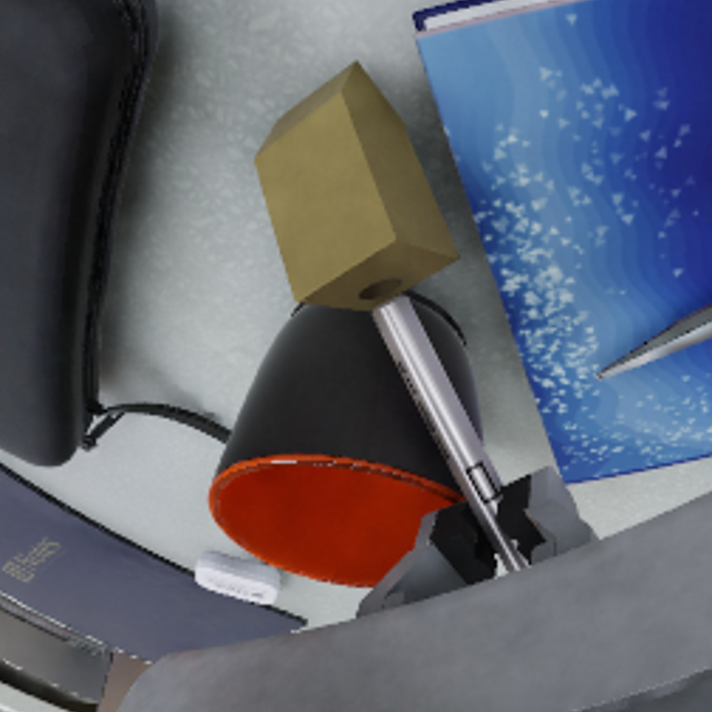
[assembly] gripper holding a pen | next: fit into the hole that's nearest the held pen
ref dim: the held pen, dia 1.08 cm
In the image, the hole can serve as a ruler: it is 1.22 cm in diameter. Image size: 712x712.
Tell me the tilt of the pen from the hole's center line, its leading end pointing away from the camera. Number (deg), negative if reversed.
-9.6
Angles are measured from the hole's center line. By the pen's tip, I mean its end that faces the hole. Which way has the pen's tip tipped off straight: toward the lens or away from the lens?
Toward the lens, by 9.6°.
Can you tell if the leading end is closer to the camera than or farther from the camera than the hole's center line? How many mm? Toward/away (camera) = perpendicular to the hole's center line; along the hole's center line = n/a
Can't tell exactly from this view: probably between 3.0 mm farther and 13.0 mm farther. A closer look or another angle would help.
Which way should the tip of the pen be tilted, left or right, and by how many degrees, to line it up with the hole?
Right, 4.6 degrees
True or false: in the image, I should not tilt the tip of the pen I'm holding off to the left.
True
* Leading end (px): [388, 302]
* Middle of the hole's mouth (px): [380, 289]
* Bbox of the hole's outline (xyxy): [358, 278, 401, 299]
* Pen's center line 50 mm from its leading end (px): [472, 468]
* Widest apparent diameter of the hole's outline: 46 px
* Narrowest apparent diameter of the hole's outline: 15 px
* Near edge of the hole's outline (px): [377, 282]
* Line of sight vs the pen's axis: 82.1 deg
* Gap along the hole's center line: 2.8 mm
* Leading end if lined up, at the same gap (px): [383, 298]
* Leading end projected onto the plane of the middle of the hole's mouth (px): [385, 293]
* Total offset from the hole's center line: 4.8 mm
